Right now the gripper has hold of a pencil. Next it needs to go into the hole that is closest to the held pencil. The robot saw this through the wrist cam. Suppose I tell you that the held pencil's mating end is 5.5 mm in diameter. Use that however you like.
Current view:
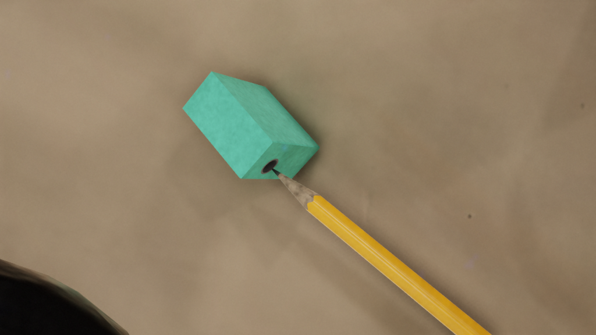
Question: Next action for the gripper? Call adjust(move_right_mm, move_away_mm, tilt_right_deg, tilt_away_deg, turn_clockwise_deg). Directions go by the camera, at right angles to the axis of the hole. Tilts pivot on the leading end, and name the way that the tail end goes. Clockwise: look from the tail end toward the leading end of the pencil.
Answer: adjust(-0.1, -1.9, -9, 2, 0)
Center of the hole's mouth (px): (269, 166)
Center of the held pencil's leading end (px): (272, 168)
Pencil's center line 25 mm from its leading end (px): (324, 211)
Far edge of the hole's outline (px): (271, 168)
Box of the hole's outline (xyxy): [262, 160, 276, 172]
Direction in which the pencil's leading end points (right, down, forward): [-0.73, -0.59, 0.35]
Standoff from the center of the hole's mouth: 1 mm
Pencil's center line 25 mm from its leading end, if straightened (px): (316, 220)
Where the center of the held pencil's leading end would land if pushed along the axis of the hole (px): (271, 167)
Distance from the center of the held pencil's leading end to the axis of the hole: 2 mm
